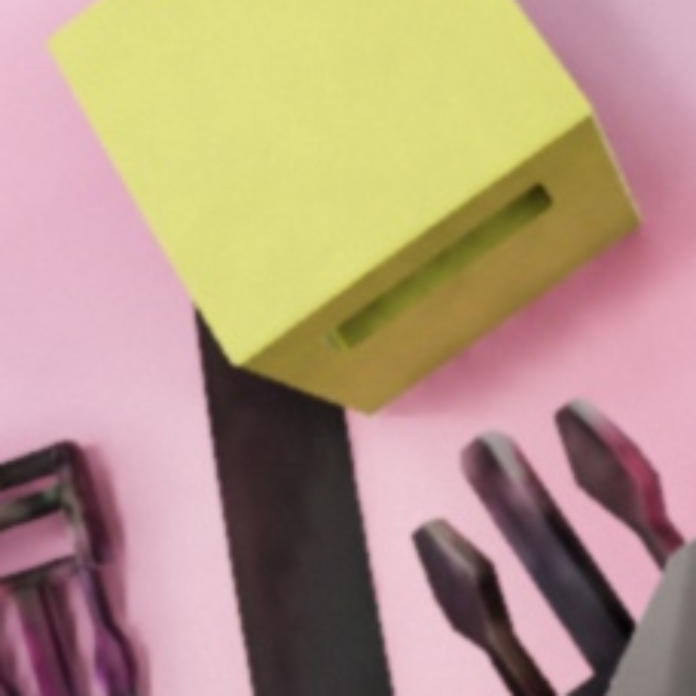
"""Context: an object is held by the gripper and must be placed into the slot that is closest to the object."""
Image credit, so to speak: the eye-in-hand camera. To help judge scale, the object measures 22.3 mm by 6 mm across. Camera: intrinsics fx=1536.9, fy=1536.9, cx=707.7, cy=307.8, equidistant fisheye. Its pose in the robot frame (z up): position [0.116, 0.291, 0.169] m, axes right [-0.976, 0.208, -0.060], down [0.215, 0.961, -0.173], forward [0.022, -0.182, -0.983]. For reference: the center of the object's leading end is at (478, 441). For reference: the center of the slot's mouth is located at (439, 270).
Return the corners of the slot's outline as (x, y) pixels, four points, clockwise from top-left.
(318, 340), (540, 181), (555, 204), (345, 353)
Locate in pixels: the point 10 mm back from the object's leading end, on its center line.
(547, 546)
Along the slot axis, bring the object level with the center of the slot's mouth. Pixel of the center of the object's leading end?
(349, 246)
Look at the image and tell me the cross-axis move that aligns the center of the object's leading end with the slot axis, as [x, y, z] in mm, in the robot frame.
[-3.1, -1.3, -20.0]
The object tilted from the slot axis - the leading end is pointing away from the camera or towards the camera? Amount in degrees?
3 degrees away
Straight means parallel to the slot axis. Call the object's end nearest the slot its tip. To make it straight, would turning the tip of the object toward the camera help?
Yes
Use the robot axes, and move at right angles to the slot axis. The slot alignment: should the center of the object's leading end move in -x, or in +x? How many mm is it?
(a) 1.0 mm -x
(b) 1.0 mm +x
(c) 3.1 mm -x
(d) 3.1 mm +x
c
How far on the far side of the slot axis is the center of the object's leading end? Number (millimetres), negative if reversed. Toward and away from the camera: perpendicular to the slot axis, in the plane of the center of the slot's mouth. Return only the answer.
-19.5
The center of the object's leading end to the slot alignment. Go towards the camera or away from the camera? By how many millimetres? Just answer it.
19.5 mm away
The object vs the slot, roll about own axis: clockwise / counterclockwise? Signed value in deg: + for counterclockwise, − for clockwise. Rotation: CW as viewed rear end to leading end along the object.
21
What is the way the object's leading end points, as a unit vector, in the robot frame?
[0.38, -0.92, -0.06]
